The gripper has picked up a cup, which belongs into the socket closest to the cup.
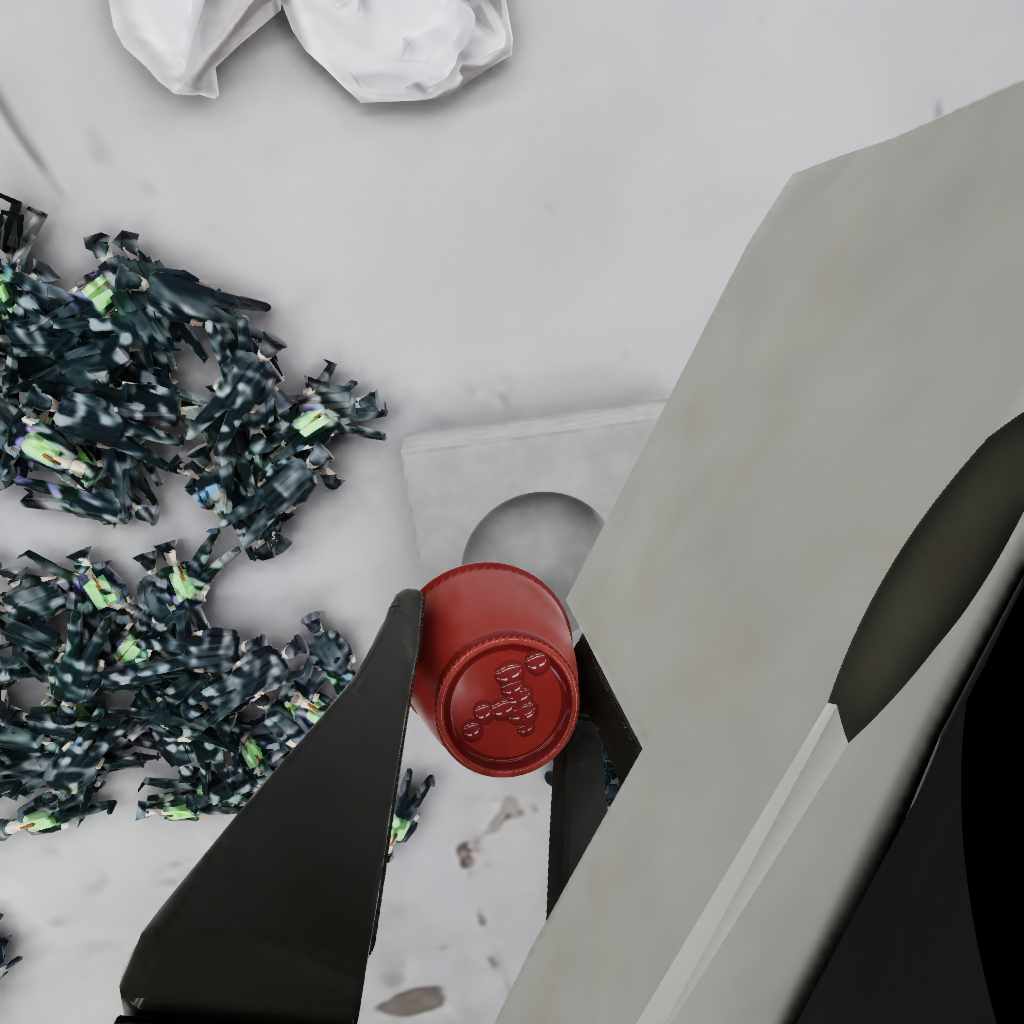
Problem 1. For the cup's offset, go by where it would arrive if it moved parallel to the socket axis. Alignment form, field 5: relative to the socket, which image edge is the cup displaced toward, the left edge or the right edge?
Left edge
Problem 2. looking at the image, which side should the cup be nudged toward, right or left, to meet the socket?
right
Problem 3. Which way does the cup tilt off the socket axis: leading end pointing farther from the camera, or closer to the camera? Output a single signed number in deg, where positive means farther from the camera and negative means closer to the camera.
8.8
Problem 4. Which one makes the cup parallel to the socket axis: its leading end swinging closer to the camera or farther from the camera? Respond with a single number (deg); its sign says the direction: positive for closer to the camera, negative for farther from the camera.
8.8
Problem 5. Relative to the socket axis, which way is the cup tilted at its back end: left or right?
right
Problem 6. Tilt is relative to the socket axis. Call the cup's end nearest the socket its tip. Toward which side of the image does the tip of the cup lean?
Left
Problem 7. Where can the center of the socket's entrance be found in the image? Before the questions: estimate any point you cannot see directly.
(540, 568)
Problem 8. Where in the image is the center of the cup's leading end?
(484, 650)
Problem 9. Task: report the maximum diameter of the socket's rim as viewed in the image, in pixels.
159 px
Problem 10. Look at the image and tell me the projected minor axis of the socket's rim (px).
146 px
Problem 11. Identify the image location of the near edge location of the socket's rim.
(519, 495)
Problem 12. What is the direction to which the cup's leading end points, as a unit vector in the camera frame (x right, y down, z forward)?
[-0.17, -0.10, 0.98]
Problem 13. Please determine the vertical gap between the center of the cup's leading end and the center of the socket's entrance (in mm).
34 mm
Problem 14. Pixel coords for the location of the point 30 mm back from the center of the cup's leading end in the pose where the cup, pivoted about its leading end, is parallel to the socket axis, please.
(498, 733)
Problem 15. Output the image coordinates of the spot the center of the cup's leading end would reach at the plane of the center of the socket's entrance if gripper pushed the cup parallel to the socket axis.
(474, 589)
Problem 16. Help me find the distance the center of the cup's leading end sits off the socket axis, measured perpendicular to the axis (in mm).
19 mm
